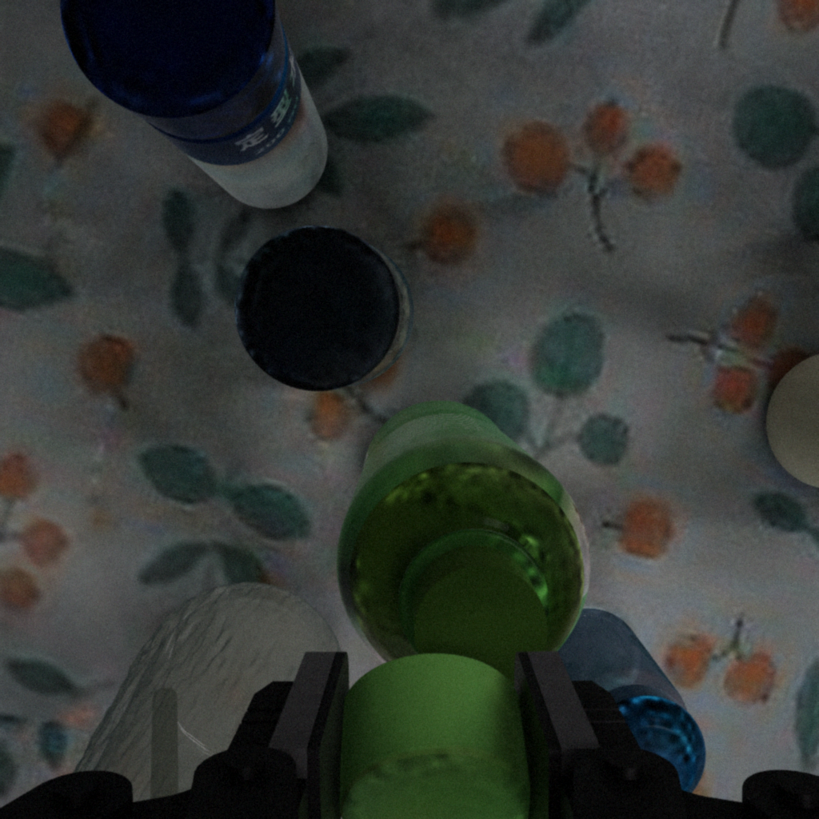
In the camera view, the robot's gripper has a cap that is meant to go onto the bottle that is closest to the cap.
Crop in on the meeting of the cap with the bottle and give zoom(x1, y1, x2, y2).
zoom(300, 449, 670, 819)
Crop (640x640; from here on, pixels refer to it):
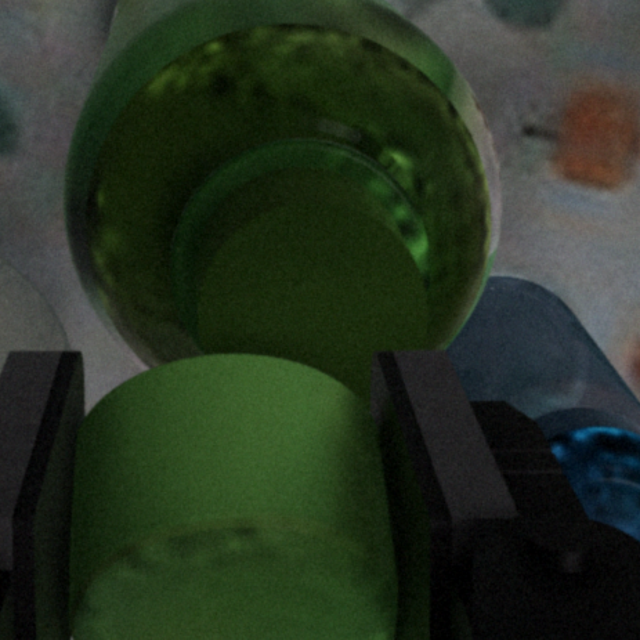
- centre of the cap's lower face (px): (226, 456)
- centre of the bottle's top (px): (312, 315)
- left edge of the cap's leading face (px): (74, 473)
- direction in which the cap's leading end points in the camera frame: [-0.03, -0.56, 0.83]
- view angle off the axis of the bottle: 19°
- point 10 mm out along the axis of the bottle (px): (320, 346)
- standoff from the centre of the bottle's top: 29.0 mm
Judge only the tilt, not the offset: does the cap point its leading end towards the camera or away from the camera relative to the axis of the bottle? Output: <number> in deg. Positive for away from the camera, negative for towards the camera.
-29
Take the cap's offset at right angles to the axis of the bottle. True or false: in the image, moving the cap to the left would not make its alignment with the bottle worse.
False
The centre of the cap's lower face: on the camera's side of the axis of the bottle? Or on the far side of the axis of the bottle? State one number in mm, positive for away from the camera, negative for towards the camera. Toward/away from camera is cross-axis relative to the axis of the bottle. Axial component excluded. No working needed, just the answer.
2.2
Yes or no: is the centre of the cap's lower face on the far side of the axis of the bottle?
yes
